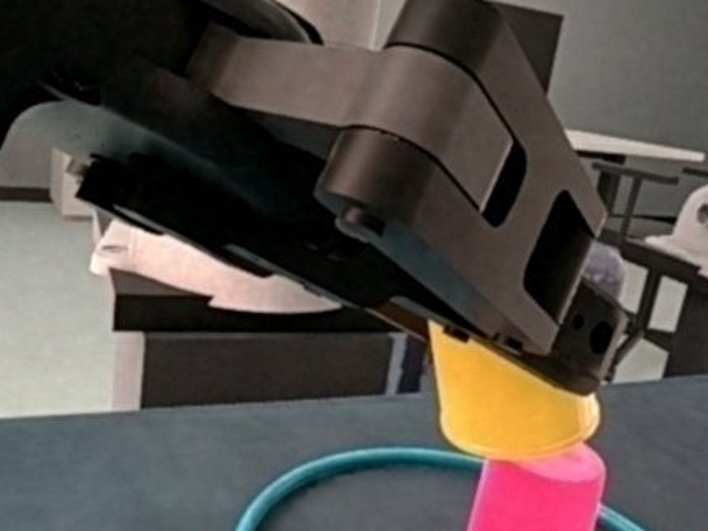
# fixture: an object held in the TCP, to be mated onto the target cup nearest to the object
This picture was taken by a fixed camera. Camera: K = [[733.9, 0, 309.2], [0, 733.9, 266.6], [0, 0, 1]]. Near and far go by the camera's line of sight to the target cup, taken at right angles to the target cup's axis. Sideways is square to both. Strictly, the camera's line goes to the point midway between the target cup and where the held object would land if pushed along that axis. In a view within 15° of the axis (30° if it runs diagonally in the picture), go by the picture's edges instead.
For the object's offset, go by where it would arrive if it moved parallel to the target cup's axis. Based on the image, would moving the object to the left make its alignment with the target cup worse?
Yes
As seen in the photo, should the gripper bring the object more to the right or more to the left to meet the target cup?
It should bring it more to the right.
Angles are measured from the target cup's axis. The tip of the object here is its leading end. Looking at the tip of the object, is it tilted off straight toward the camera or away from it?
Away
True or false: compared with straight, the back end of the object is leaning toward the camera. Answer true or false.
true
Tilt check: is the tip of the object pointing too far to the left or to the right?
right
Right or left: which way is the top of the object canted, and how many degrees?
Left, 17 degrees
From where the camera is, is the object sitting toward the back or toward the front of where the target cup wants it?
front
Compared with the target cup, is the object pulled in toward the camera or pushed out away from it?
Pulled in
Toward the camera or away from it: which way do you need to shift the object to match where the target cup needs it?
Away
